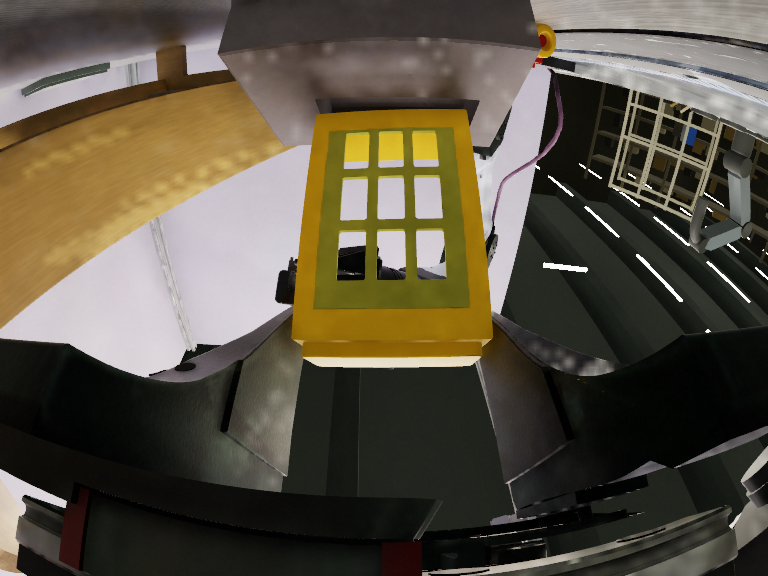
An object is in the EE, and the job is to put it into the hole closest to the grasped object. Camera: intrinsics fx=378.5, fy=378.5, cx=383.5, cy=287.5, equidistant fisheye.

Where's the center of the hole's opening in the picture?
[397, 118]
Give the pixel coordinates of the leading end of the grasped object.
[392, 135]
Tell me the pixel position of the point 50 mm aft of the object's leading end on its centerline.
[392, 233]
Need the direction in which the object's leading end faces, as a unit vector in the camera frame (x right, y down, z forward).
[0.01, -0.95, 0.31]
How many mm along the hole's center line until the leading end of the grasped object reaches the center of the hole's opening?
6.6 mm
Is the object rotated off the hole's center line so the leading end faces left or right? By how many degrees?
left, 1°
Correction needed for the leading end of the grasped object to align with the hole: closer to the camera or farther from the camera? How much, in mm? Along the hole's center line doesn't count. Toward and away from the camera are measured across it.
closer, 4.0 mm
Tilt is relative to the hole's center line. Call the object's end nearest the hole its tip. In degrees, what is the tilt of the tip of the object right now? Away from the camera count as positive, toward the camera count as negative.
+15°
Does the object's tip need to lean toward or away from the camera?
It needs to lean toward the camera.
